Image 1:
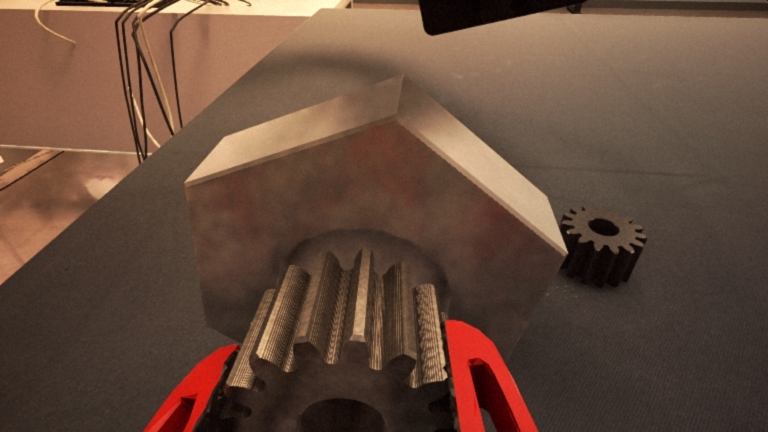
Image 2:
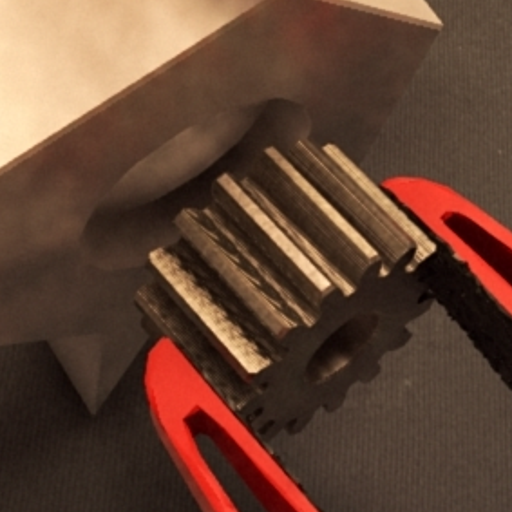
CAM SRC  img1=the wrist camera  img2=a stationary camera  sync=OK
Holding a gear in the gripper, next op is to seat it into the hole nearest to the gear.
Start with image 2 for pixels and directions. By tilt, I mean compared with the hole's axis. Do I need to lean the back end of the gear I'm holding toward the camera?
No.
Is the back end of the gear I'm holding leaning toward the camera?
Yes.
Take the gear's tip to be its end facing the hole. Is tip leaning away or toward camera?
away
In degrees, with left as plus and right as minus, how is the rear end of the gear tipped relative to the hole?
-7.9°
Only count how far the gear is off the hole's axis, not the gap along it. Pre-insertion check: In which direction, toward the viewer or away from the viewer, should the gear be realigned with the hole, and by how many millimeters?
Away from the viewer, 3.4 mm
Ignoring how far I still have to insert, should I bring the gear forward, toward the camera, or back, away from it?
I should bring it back.
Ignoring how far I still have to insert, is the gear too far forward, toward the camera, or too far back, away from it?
It's too far forward.
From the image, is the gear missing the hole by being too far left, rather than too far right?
No
